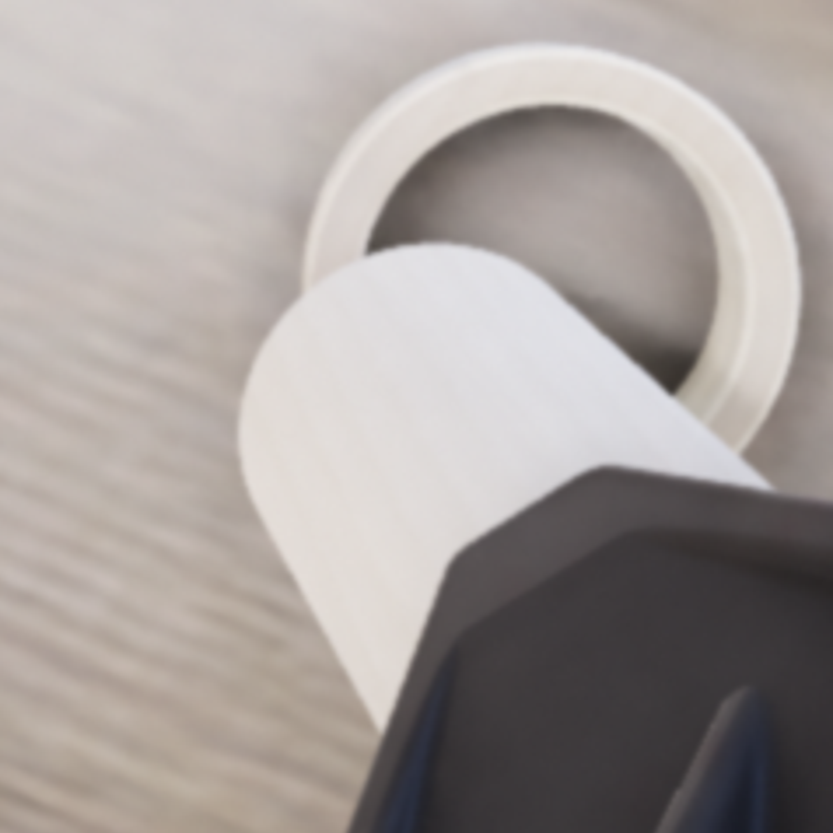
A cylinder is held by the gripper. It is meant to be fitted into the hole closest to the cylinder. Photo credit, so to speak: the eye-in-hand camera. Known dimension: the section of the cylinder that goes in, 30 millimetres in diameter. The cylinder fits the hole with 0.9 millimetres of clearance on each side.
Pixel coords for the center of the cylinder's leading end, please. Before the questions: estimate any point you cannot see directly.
[423, 423]

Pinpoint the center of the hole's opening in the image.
[555, 299]

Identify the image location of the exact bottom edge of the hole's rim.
[556, 495]

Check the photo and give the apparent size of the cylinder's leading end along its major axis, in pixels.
371

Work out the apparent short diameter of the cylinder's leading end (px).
336

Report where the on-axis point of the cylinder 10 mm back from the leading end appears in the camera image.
[456, 465]

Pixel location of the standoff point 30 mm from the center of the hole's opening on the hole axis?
[593, 351]

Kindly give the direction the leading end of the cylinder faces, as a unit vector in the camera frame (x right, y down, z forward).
[-0.33, -0.35, 0.88]

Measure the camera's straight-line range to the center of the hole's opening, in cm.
20.0 cm

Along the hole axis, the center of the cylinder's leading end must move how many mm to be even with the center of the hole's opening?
Hard to tell when looking along the axis: roughly 4 to 25 mm. A look from the side would help.

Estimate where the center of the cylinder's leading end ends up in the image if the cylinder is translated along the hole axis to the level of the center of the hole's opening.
[419, 405]

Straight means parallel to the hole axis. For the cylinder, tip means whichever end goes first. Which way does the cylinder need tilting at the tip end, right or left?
Right

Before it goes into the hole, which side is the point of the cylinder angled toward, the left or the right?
It's angled toward the left.

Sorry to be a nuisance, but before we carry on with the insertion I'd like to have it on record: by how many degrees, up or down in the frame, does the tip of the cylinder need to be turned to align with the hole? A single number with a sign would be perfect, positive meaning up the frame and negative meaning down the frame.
-9°

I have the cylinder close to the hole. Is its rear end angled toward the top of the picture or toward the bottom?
Bottom

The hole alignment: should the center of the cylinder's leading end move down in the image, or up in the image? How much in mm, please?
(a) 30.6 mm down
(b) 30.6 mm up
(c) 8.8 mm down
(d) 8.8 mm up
d

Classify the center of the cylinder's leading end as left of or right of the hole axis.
left

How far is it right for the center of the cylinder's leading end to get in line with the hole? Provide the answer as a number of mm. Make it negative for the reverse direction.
+11.5
